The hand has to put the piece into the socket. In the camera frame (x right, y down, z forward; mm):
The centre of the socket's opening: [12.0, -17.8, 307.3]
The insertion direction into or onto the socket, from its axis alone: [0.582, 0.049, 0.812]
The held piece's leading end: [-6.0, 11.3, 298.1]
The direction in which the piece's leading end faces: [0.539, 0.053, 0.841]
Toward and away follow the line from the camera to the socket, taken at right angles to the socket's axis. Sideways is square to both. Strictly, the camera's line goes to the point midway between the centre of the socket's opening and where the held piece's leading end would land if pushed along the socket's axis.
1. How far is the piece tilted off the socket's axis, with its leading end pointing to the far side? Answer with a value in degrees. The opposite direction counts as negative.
+3

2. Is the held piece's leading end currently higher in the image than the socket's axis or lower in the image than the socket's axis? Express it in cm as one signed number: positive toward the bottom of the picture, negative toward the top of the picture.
+3.06

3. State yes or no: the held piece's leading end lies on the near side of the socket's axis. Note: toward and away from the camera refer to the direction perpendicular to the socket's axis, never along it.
no
